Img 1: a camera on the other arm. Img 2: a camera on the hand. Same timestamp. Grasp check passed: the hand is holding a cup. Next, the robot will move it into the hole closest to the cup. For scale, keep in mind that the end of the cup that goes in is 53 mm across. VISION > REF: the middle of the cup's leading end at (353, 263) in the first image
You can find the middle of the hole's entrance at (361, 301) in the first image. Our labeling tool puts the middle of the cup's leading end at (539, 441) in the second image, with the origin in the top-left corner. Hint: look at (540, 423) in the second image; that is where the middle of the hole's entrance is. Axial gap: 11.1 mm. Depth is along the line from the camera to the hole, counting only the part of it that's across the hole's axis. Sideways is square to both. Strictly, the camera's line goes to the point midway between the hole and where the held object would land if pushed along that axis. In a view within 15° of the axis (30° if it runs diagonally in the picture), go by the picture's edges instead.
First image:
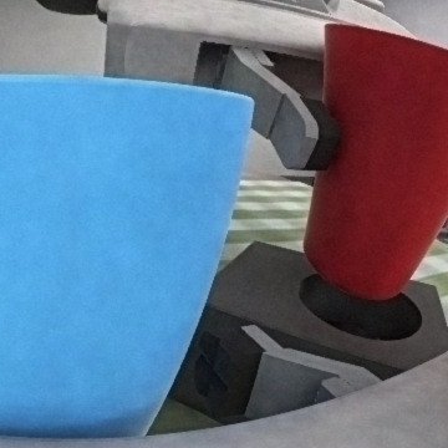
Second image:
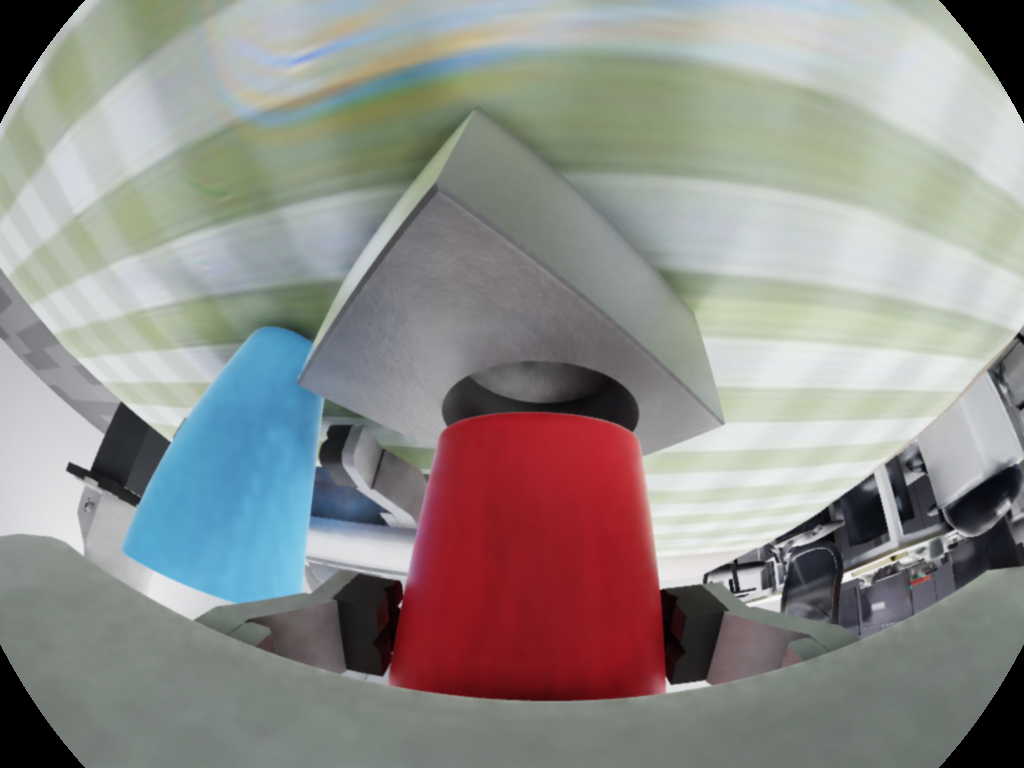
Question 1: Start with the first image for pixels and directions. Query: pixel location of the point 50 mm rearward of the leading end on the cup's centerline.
(397, 138)
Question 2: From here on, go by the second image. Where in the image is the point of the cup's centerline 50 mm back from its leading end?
(529, 652)
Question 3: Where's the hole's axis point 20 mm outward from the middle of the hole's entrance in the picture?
(537, 491)
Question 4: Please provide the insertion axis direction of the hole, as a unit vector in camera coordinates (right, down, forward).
[0.07, -0.81, 0.58]
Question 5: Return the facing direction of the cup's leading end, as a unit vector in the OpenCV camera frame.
[0.05, -0.92, 0.38]
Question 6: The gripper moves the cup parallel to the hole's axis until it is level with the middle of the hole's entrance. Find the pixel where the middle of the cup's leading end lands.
(540, 402)
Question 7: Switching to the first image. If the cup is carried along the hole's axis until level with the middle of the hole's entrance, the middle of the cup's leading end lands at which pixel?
(346, 289)
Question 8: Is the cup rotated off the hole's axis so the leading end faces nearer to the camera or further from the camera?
further
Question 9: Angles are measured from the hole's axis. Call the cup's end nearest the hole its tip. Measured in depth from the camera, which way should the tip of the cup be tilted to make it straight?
Toward the camera
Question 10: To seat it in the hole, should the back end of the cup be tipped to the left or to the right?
left
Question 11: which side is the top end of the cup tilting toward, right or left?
right
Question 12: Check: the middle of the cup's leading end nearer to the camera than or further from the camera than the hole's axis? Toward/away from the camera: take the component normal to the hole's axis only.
further
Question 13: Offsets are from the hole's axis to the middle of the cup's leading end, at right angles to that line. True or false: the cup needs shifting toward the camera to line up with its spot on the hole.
True
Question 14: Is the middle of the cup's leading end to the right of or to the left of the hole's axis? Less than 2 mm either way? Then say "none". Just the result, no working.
left
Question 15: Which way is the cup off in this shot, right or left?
It's off to the left.
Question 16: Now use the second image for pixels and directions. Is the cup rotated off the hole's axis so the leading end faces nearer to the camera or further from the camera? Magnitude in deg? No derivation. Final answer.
nearer, 13°
